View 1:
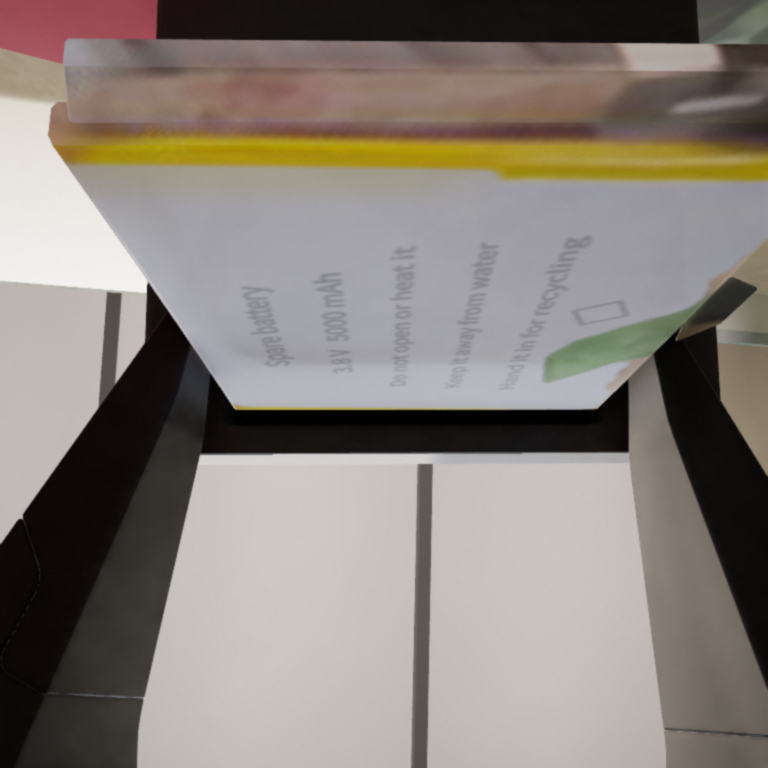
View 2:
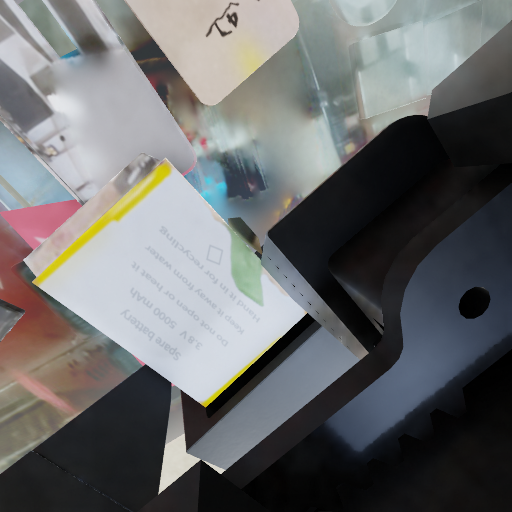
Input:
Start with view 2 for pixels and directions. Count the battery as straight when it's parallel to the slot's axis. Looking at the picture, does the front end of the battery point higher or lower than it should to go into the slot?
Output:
lower
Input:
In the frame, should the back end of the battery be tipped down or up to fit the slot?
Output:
down
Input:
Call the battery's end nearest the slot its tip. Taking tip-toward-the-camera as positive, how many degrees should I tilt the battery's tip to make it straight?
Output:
-7 degrees
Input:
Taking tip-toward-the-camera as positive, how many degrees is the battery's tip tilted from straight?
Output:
7 degrees
